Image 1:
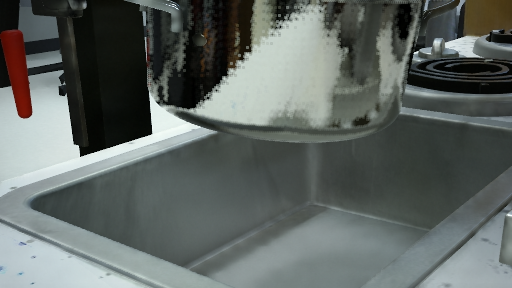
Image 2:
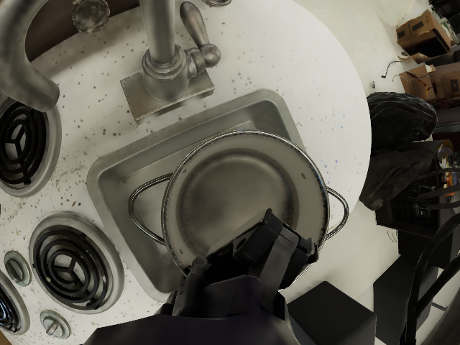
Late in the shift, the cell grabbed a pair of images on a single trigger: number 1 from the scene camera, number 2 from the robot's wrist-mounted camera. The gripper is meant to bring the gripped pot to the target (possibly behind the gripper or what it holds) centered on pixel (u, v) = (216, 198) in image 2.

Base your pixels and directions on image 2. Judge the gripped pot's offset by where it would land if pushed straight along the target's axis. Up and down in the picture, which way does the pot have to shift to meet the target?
Up
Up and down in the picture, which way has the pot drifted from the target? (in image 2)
Down
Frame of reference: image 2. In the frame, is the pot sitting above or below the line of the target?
Below
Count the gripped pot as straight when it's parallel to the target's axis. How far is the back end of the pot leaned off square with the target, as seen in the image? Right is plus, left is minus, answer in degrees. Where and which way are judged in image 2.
-5°
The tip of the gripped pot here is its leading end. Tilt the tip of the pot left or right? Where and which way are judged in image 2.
Left
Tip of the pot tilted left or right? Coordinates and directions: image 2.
Right
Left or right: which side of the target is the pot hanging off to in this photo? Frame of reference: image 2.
right
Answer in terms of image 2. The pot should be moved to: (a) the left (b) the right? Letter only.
a
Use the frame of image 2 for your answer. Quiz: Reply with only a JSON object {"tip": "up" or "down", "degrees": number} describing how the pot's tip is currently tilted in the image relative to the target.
{"tip": "down", "degrees": 5}
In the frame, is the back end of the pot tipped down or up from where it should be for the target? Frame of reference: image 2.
up
